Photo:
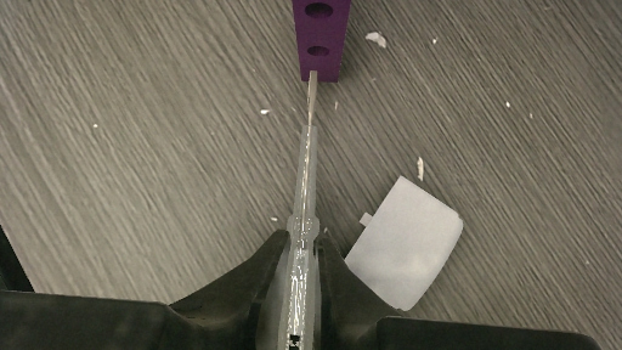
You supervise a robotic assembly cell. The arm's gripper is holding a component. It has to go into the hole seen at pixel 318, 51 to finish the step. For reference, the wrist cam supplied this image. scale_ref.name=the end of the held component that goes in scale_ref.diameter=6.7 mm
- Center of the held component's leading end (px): [313, 71]
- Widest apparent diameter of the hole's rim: 23 px
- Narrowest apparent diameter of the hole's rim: 10 px
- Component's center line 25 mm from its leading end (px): [309, 131]
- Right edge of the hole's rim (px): [329, 51]
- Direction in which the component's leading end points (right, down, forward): [0.07, -1.00, 0.07]
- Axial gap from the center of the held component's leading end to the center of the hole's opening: 3 mm
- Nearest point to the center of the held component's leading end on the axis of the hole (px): [318, 58]
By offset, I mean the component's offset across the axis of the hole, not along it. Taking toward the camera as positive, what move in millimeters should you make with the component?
13 mm
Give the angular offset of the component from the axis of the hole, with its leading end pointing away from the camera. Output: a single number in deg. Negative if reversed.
-1.1
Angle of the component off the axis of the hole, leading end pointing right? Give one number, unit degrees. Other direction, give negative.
1.4
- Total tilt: 1.8°
